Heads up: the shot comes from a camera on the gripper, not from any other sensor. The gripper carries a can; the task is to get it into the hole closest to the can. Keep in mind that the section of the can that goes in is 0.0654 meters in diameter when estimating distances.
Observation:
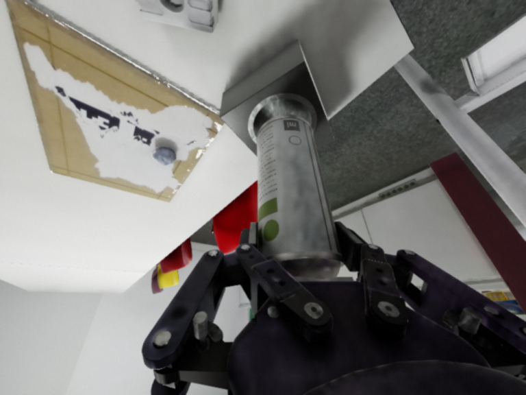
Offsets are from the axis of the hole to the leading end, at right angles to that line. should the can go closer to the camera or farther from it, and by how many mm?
closer to the camera, 3.3 mm

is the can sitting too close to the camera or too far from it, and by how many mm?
too far from the camera, 3.3 mm

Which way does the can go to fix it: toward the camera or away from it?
Toward the camera, 3.3 mm.
